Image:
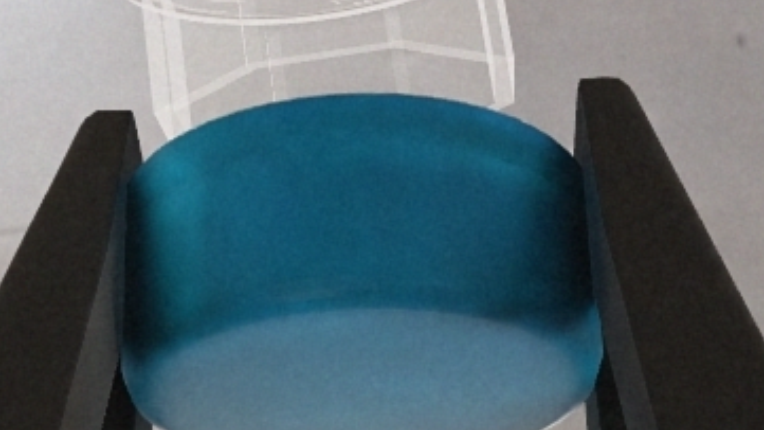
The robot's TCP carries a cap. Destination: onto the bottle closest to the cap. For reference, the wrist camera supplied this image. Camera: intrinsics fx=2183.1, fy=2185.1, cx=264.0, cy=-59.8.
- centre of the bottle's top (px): (338, 107)
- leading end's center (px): (354, 202)
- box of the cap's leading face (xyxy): [122, 89, 588, 296]
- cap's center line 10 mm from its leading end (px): (360, 335)
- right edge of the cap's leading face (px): (588, 188)
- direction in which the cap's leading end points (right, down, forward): [-0.02, -0.84, 0.54]
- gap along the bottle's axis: 7 mm
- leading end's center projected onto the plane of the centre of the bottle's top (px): (341, 108)
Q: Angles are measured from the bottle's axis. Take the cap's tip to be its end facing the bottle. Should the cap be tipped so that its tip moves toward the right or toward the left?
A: Its tip should move toward the left.
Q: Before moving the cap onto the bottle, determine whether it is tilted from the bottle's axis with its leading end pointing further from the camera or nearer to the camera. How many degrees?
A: further, 11.2°
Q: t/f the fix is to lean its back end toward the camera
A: false
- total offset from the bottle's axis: 0 mm
